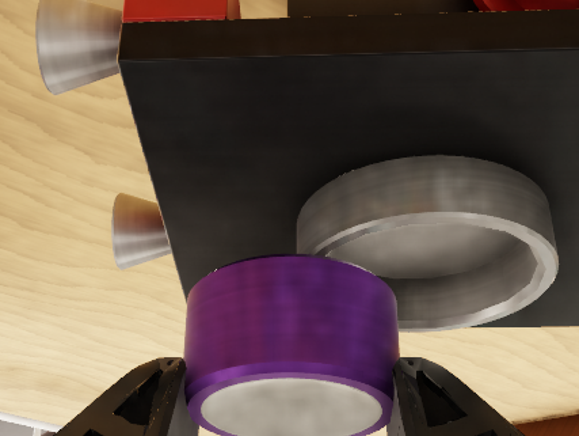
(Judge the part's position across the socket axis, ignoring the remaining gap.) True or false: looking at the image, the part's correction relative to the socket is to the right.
True
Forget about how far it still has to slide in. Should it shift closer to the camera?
No
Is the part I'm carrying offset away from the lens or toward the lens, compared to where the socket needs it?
It's offset toward the lens.
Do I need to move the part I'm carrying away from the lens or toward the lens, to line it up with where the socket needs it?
I need to move it away from the lens.
